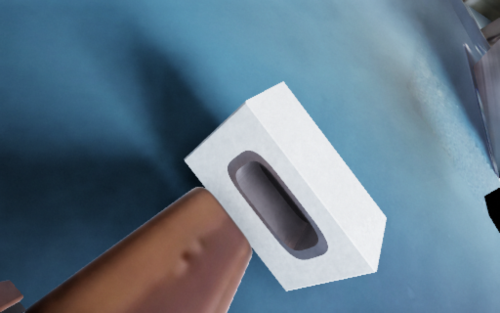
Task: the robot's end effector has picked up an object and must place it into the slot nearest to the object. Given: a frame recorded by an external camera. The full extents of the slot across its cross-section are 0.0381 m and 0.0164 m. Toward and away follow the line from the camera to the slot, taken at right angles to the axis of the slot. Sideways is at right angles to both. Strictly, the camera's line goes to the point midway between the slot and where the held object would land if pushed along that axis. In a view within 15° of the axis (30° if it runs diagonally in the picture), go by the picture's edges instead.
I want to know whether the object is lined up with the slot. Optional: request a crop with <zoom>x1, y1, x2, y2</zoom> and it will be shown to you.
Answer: <zoom>120, 53, 380, 313</zoom>
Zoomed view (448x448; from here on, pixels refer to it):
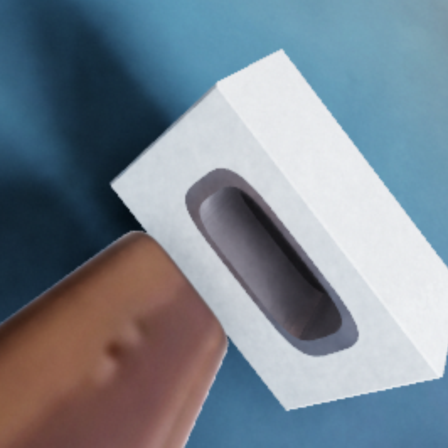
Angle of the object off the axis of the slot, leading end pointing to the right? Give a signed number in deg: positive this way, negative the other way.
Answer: -4
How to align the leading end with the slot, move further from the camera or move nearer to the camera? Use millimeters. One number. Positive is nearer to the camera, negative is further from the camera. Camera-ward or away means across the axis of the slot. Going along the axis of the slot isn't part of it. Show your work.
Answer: Leading end at (175, 289), slot at (268, 266)
Gap along the axis ≈ 3.2 mm
Pushed straight in, it lands at (182, 281)
Its miss has a component of 68.5 px further from the camera
Scale that way ≈ 3.05 px/mm
Offset = 68.5 / 3.05 = 22.5 mm
Answer: +22.5
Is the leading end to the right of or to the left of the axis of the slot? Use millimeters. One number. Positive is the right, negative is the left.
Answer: -12.1
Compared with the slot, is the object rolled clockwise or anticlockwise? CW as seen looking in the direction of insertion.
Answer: Clockwise
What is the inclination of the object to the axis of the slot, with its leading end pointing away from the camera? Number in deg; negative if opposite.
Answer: +11
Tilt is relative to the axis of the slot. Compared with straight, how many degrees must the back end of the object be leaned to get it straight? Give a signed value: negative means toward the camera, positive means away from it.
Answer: +11°
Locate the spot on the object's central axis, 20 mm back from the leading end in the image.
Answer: (132, 342)
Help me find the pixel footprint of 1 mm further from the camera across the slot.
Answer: 3.5
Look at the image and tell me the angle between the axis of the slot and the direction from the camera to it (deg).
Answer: 43
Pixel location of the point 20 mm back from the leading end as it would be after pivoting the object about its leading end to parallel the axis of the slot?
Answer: (120, 347)
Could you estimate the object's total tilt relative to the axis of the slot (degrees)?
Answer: 12
